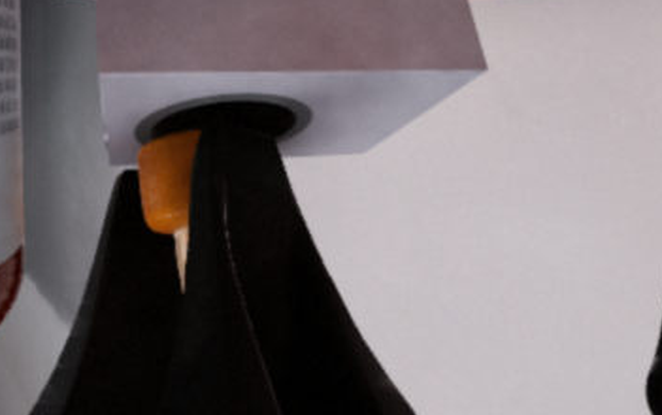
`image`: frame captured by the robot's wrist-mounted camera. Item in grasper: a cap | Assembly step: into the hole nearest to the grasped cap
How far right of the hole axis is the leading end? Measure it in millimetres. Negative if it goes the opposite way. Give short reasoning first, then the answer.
Leading end at (196, 149), hole at (224, 129)
Gap along the axis ≈ 1.0 mm
Pushed straight in, it lands at (196, 145)
Its miss has a component of 29.0 px left
Scale that way ≈ 3.81 px/mm
Offset = 29.0 / 3.81 = 7.6 mm
Final answer: -7.6
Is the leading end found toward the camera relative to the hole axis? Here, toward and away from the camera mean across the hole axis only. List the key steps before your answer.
Leading end at (196, 149), hole at (224, 129)
Gap along the axis ≈ 1.0 mm
Pushed straight in, it lands at (196, 145)
Its miss has a component of 13.6 px away from the camera
Scale that way ≈ 1.2 px/mm
Offset = 13.6 / 1.2 = 11.3 mm
Final answer: no
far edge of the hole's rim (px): (224, 150)
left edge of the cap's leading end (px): (137, 156)
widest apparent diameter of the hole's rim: 146 px
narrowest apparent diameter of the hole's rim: 48 px
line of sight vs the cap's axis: 72°
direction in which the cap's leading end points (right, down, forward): [-0.13, -0.94, 0.31]
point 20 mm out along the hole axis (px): (232, 207)
